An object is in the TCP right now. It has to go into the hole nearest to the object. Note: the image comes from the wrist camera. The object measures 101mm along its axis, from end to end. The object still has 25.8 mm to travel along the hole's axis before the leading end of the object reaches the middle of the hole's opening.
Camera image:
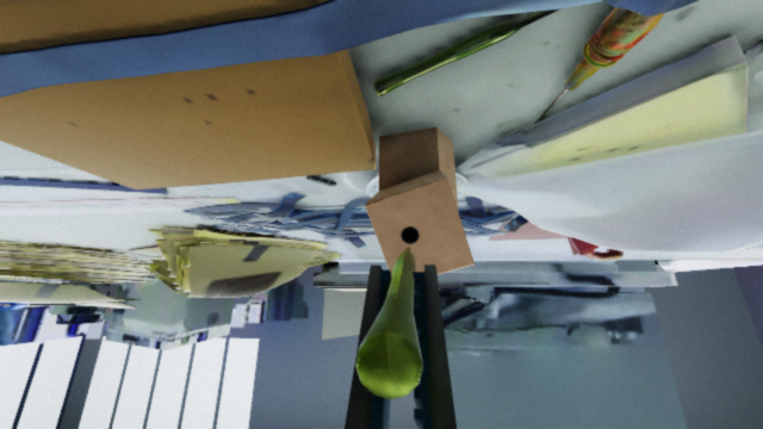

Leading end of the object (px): [408, 250]
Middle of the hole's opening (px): [410, 235]
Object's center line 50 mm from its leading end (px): [403, 276]
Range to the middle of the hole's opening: 16.7 cm
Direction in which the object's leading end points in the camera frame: [0.13, -0.05, 0.99]
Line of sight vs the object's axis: 10.2°
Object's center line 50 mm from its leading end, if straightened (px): [402, 301]
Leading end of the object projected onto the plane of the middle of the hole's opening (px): [409, 235]
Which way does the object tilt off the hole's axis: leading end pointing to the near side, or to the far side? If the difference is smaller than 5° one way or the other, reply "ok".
Far side
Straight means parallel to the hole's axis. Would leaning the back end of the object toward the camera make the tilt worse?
Yes
